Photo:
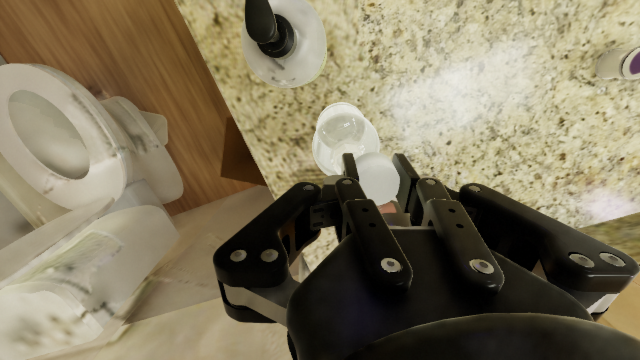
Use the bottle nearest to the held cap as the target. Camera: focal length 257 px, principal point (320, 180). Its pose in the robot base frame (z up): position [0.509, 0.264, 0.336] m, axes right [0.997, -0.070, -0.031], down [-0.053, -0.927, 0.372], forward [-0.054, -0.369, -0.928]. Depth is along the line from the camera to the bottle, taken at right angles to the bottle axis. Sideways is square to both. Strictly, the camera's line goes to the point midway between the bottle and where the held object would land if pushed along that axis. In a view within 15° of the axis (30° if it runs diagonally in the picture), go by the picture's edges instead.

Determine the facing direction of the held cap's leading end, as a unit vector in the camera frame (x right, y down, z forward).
[0.00, -0.48, 0.88]
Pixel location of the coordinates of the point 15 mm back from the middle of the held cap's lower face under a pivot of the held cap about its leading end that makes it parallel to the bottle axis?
(375, 181)
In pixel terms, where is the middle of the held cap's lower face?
(371, 172)
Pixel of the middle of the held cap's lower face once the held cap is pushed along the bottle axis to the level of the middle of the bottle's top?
(367, 163)
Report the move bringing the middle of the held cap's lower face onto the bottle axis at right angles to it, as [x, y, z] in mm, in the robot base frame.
[-12.7, -0.1, 0.0]
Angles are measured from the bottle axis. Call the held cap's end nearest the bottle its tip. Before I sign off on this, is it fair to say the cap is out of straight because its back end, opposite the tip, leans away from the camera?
Yes
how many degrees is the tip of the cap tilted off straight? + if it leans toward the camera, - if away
+7°
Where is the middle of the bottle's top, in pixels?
(349, 164)
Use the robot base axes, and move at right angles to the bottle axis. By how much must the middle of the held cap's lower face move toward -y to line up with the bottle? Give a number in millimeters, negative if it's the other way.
0
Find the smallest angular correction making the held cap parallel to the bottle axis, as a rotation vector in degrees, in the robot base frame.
[-7, -1, 0]
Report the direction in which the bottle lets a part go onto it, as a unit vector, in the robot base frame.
[0.00, 0.00, -1.00]
